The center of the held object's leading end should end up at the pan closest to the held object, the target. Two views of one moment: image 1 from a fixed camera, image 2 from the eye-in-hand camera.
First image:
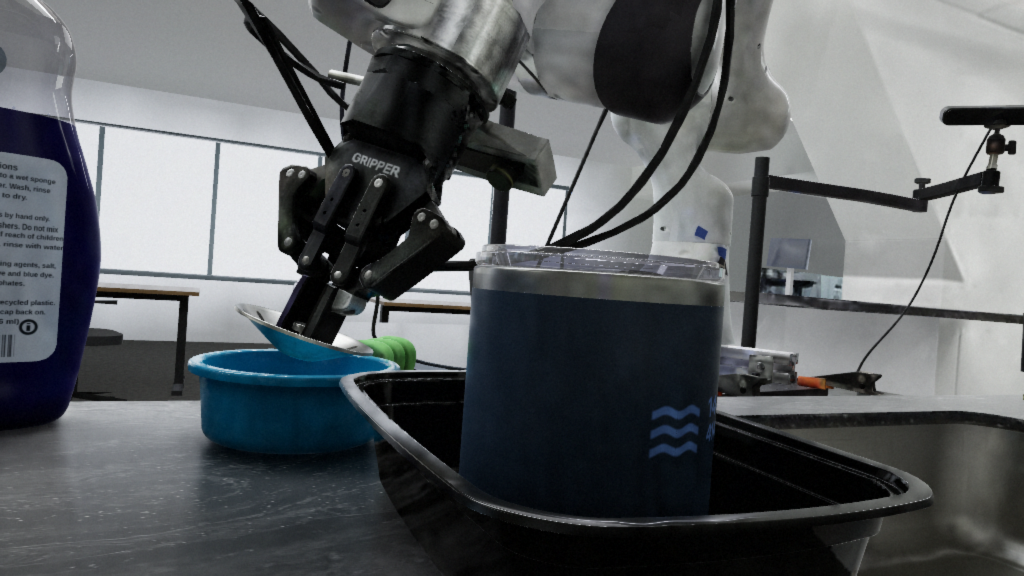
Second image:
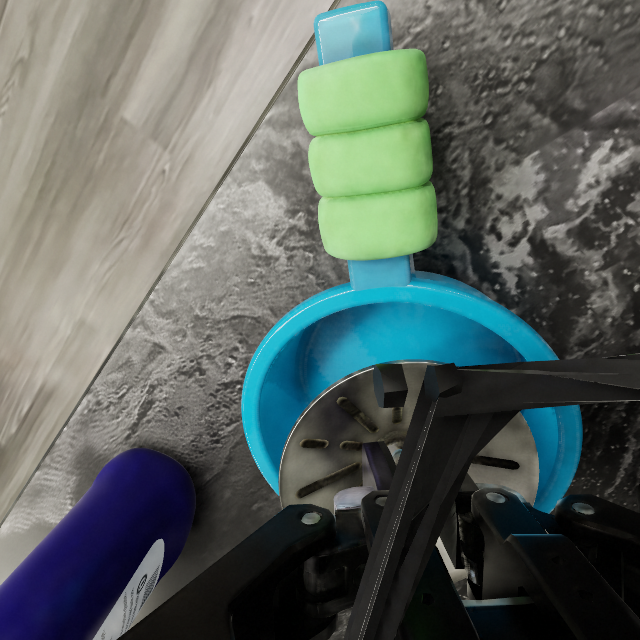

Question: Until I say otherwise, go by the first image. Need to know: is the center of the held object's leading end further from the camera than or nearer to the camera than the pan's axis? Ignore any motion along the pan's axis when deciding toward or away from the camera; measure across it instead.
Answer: Nearer
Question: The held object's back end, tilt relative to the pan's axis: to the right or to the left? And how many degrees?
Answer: Right, 17°
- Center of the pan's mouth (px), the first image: (299, 361)
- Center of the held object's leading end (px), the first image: (295, 357)
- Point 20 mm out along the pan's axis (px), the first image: (301, 327)
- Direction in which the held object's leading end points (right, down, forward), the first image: [-0.35, 0.93, -0.04]
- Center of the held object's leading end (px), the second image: (399, 454)
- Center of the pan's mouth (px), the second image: (398, 439)
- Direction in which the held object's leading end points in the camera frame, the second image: [-0.01, -0.25, 0.97]
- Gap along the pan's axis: 2.8 mm
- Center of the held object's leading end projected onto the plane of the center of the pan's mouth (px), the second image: (399, 449)
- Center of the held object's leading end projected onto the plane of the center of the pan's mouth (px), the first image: (294, 361)
